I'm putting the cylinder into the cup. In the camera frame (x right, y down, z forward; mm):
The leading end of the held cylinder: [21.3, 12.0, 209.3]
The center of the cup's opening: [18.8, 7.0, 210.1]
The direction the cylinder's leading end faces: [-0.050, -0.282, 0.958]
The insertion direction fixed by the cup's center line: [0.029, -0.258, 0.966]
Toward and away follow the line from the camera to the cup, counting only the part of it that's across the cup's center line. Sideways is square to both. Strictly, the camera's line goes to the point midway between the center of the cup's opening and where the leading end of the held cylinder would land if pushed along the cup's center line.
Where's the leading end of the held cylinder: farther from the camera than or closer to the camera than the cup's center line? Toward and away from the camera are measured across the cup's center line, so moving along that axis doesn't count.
Farther
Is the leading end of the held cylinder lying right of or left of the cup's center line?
Right
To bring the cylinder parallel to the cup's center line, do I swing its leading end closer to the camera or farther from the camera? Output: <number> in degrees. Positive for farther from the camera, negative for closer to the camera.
+2
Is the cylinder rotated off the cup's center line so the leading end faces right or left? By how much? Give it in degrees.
4° left
